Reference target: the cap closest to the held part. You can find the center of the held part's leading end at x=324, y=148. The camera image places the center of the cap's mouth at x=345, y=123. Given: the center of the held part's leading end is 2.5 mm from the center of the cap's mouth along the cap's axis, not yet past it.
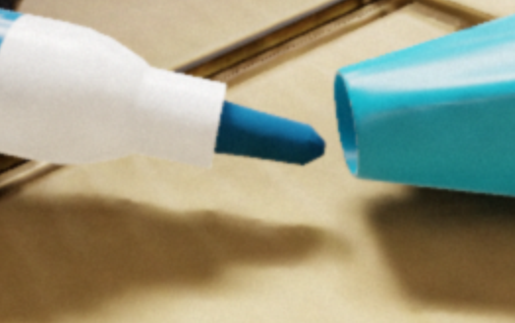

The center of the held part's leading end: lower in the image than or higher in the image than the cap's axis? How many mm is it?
Lower, 2.6 mm
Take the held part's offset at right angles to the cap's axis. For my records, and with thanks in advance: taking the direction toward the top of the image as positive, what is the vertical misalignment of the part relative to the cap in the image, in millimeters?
-2.6 mm
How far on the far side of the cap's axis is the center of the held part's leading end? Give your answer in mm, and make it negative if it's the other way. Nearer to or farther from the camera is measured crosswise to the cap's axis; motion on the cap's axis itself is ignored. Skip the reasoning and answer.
1.4
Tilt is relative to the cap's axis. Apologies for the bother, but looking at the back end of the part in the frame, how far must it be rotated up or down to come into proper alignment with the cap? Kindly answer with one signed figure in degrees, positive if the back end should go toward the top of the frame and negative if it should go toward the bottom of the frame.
-18°
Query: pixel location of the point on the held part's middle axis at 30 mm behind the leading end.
x=72, y=95
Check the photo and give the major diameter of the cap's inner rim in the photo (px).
100 px
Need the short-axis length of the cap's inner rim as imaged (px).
16 px
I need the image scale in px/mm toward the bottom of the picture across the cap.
9.2
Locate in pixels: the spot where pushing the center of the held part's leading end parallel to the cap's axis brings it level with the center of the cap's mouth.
x=347, y=146
